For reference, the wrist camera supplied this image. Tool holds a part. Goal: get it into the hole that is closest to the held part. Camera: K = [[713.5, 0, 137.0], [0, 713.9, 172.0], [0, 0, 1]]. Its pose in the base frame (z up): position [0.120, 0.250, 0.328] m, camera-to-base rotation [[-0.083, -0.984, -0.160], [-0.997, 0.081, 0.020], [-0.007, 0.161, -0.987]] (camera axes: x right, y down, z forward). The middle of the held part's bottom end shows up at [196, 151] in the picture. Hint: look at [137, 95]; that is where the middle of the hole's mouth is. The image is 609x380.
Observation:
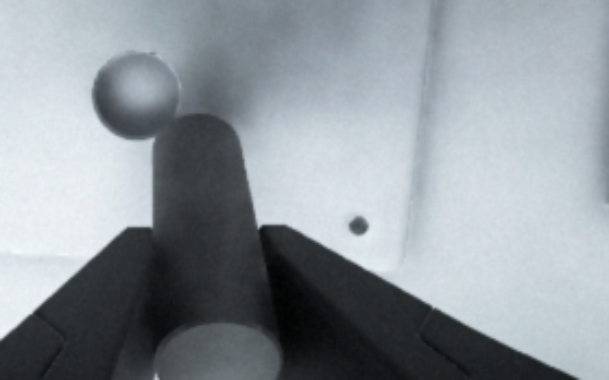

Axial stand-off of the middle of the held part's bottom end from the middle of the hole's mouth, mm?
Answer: Hard to tell from nearly end-on: about 7 to 22 mm. A side view would settle it.
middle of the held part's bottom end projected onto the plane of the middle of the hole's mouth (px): [192, 143]
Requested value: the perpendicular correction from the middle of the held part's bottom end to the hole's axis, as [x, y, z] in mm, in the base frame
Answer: [10.2, 10.0, 0.0]
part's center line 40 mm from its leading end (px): [213, 311]
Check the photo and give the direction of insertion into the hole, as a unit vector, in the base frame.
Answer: [0.00, 0.00, -1.00]
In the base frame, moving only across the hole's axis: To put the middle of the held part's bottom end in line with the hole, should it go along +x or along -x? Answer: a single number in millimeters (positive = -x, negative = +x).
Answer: -10.2
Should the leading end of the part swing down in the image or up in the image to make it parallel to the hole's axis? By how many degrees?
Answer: down, 25°
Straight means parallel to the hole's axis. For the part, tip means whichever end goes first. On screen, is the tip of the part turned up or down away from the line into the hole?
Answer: up
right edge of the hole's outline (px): [181, 95]
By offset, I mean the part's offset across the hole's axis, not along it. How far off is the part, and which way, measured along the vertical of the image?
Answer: 9.4 mm toward the bottom
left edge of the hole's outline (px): [92, 95]
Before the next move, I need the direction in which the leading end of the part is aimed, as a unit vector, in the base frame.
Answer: [0.42, -0.04, -0.91]
